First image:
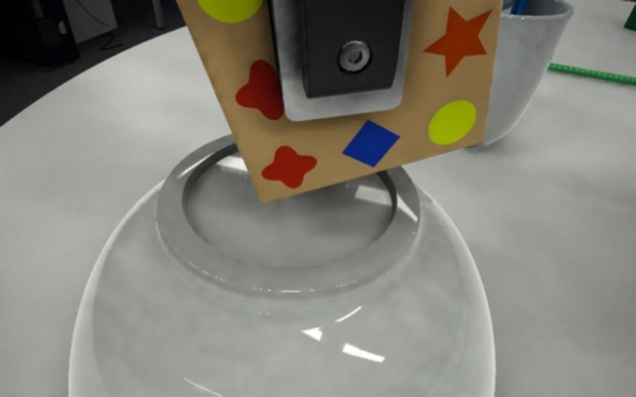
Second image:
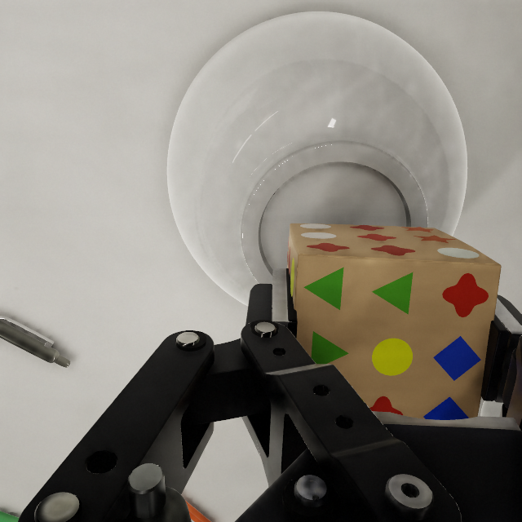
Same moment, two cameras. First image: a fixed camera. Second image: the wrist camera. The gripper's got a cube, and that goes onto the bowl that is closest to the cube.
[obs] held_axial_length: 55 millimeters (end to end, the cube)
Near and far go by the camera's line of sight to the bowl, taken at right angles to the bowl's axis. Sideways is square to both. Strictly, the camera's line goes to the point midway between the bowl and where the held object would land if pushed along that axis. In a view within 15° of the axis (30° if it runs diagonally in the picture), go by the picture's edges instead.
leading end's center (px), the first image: (345, 117)
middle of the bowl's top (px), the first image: (291, 195)
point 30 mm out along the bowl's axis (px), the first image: (292, 98)
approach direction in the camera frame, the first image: [-0.05, 0.78, 0.63]
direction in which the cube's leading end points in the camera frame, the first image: [0.18, 0.70, 0.69]
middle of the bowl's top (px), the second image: (333, 233)
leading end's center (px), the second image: (356, 294)
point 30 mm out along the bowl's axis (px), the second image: (346, 269)
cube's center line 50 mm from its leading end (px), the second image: (386, 349)
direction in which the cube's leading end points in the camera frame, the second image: [0.02, -0.24, 0.97]
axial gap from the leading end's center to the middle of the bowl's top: 20.3 mm
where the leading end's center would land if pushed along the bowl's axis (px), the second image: (347, 268)
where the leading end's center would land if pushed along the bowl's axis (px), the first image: (339, 176)

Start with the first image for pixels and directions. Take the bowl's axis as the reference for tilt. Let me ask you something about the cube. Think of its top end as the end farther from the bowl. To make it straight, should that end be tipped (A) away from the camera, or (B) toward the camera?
A

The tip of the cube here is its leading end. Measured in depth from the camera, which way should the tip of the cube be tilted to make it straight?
Toward the camera

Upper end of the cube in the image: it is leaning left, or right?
left

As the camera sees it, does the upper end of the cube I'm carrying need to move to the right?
Yes

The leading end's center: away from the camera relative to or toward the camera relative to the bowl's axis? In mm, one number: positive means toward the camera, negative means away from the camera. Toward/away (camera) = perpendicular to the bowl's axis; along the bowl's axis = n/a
-10.8

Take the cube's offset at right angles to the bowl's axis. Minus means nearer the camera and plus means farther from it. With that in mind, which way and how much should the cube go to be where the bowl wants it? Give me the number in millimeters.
-10.8 mm

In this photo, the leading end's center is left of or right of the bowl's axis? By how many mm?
right, 14.0 mm

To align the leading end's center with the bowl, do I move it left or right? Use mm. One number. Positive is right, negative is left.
-14.0

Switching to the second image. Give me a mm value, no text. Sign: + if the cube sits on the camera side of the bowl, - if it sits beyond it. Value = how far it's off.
-17.7
